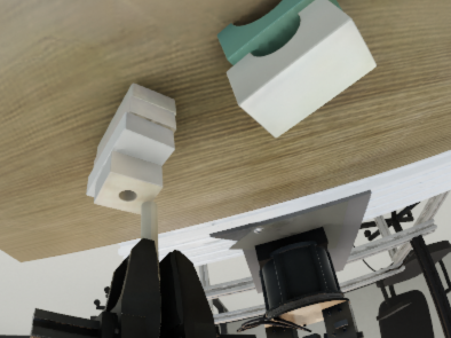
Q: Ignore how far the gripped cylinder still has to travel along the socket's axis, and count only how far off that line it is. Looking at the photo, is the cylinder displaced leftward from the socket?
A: No
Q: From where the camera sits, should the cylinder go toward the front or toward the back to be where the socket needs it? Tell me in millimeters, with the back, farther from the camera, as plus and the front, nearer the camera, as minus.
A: -3.8 mm
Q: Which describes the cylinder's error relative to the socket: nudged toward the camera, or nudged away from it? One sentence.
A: It's nudged away from the camera.
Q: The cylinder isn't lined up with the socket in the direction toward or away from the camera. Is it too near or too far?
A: Too far
